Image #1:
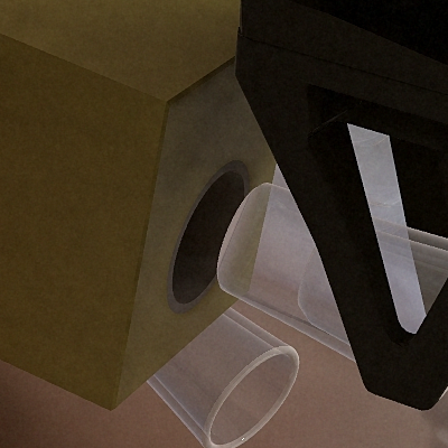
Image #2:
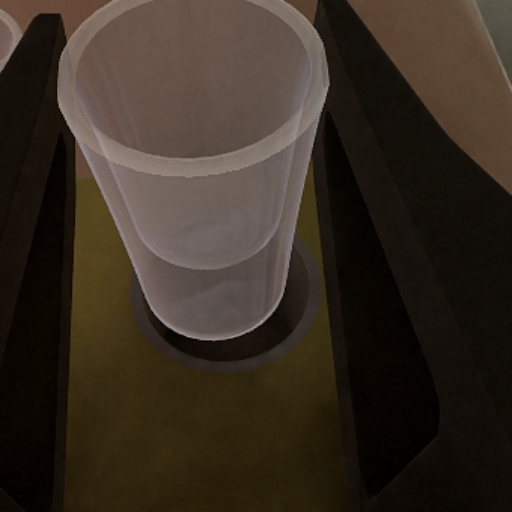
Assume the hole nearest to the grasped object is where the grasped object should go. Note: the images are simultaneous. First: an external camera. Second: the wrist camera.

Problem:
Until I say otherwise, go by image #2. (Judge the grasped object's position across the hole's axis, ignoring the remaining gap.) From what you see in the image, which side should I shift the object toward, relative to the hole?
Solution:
The right
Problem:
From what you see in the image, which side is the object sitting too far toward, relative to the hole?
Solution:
The left
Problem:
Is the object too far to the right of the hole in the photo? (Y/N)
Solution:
N
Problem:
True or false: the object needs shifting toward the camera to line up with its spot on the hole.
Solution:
False
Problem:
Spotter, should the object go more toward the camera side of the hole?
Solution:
No
